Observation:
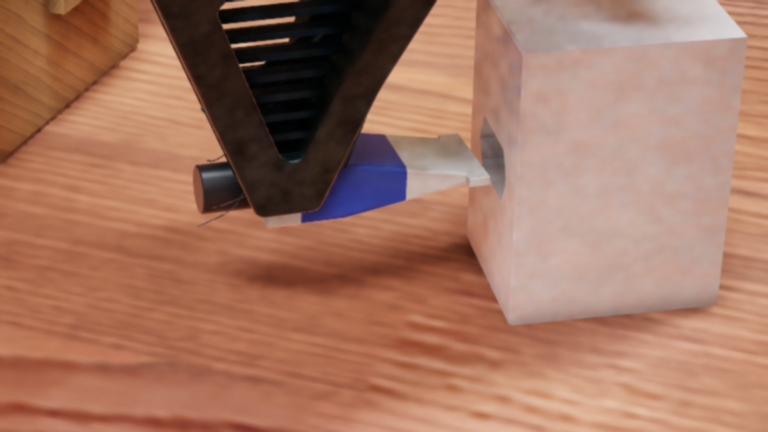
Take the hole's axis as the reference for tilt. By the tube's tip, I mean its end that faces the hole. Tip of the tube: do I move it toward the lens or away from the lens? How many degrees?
Toward the lens, 5.5°
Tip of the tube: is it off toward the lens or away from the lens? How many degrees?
Away from the lens, 5.5°
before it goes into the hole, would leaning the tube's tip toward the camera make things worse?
no
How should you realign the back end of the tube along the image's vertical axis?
Tilt it up
